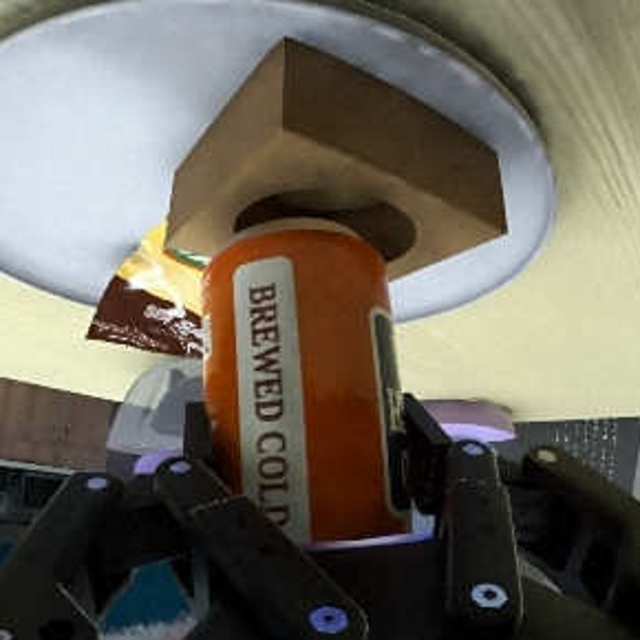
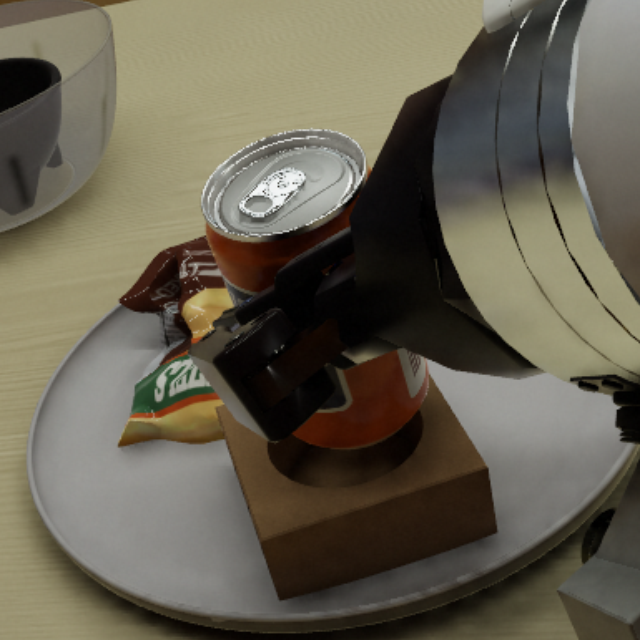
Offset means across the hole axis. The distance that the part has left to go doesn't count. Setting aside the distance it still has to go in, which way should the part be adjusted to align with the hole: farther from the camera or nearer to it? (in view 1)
Nearer
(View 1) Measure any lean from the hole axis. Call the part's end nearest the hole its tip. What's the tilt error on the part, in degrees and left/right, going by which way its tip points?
8° left
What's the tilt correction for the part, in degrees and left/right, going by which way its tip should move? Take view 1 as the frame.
8° right
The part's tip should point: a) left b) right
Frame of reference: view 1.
b
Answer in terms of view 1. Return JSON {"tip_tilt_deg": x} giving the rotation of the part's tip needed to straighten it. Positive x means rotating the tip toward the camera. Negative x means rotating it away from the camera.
{"tip_tilt_deg": 3}
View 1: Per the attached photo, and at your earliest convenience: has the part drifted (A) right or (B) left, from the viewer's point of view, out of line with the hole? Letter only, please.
B
